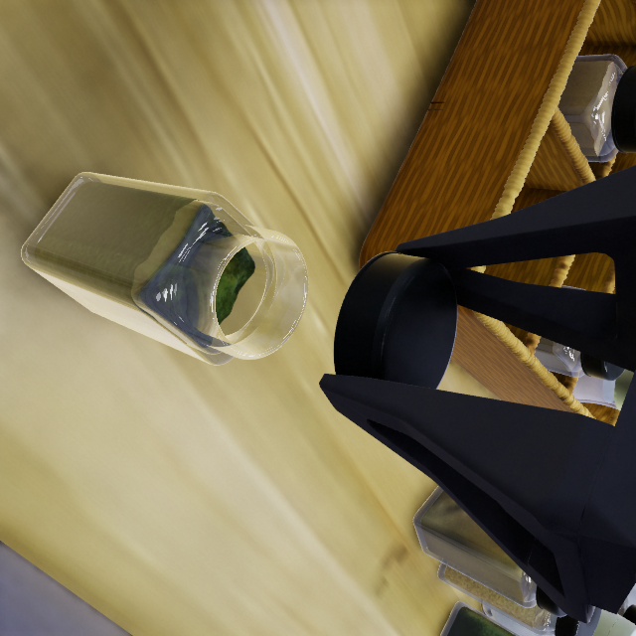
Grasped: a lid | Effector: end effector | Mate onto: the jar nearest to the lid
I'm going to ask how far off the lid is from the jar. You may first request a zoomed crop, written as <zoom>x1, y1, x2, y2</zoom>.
<zoom>180, 140, 530, 490</zoom>
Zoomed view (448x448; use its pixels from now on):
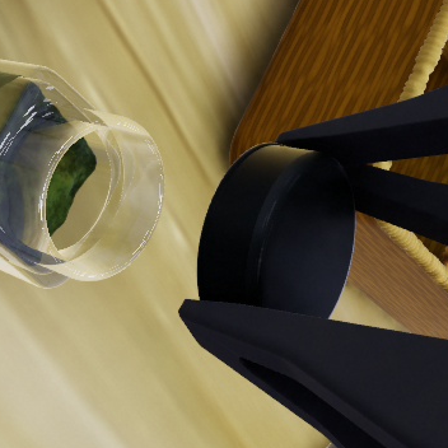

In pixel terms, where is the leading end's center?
(255, 243)

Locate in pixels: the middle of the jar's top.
(107, 199)

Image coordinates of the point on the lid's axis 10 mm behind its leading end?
(296, 252)

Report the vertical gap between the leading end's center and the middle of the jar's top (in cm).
2.85 cm

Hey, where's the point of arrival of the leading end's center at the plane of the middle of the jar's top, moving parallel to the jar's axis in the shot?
(163, 216)

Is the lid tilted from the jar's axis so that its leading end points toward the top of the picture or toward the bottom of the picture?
down

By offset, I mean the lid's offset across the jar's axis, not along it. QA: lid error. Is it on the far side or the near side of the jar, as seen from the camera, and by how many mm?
Far side, 18.9 mm

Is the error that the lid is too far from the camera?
Yes

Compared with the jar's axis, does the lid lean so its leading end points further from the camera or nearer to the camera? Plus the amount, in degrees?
nearer, 7.1°

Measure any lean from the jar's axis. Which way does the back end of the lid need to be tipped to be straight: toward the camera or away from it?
The back end needs to be tipped toward the camera.
